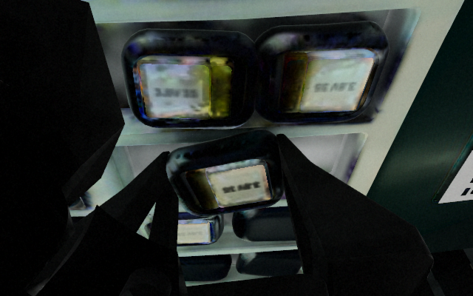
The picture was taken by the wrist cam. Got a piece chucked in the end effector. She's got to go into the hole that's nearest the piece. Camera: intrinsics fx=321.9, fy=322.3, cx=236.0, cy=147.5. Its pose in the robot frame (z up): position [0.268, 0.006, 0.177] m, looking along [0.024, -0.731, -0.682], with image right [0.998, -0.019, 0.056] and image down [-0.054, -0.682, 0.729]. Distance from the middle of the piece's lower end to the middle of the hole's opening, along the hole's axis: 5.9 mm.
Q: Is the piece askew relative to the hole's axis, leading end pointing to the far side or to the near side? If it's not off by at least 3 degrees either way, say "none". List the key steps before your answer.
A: Leading end at x=226, y=164
10 mm back along its center line: x=226, y=182
If it were straight, that would be at x=226, y=182
The difference has a component of 0.5 px to the near side
At about 1.41 px/mm, that's 0.5 / 1.41 = 0.4 mm
Its tail end leans asin(0.4 / 10) = 2° that way, so its leading end points to the far side
So: none
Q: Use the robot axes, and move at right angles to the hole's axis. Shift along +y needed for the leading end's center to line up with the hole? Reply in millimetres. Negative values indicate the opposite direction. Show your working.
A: Move right ≈ 5.2 mm, along [1.00, 0.01, 0.00]
Move to the far side ≈ 15.1 mm, along [0.01, -1.00, 0.00]
y: 5.2 × 0.01 + 15.1 × -1.0 = -15.0 mm
So: -15.0
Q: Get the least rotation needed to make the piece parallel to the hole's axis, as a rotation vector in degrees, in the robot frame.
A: [2, 0, 0]
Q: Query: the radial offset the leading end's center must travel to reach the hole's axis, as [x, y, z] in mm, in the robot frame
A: [5.3, -15.0, 0.0]
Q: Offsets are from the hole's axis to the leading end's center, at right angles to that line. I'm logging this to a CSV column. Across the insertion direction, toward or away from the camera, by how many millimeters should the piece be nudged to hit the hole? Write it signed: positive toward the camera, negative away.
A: -15.1
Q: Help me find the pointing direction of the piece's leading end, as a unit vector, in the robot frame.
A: [0.01, -0.03, -1.00]
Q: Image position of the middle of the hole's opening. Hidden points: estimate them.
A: x=237, y=174
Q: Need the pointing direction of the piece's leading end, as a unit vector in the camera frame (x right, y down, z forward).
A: [-0.05, -0.71, 0.71]
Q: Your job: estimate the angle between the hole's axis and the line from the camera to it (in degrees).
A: 52 degrees
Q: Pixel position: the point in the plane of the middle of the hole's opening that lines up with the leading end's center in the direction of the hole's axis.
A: x=225, y=155
